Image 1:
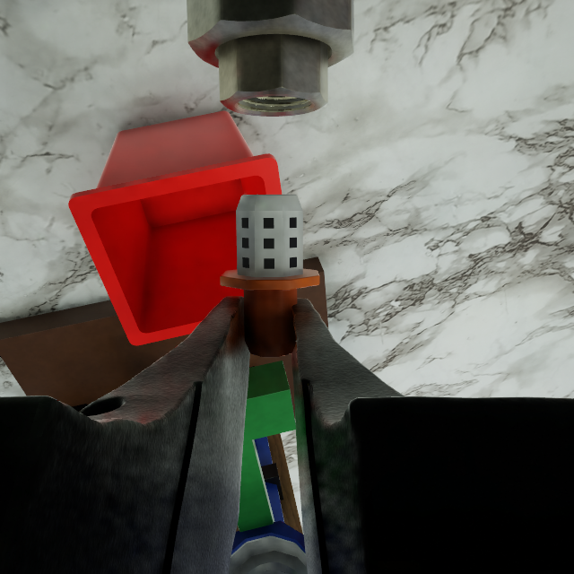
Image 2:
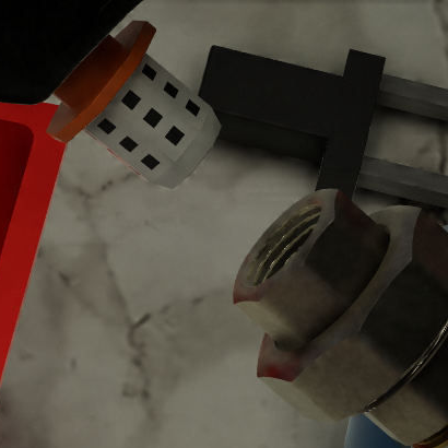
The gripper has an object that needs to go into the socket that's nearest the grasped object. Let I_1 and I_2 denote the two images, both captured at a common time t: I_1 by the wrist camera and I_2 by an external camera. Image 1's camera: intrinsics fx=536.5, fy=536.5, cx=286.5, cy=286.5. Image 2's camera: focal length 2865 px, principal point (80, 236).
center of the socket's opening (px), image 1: (274, 106)
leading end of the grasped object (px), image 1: (269, 194)
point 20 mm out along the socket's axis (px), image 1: (276, 185)
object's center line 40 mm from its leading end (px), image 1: (271, 344)
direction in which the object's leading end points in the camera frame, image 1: [-0.01, -0.99, -0.15]
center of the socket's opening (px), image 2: (281, 243)
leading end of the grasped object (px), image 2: (194, 157)
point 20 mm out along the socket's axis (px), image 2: (200, 171)
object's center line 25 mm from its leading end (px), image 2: (86, 69)
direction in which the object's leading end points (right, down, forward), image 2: [0.76, 0.61, 0.21]
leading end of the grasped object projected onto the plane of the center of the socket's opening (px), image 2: (284, 236)
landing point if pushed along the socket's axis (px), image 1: (268, 106)
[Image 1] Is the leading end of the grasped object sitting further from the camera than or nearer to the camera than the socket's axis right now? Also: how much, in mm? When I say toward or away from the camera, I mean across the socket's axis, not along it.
nearer, 0.1 mm
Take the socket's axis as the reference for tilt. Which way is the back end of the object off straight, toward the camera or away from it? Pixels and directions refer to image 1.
Away from the camera, by 3°.
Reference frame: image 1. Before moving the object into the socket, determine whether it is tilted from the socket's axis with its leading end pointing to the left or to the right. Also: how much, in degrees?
0°
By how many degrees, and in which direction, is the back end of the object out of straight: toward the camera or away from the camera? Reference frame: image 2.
2°, away from the camera
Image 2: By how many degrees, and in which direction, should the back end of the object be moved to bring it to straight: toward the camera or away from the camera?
2°, toward the camera
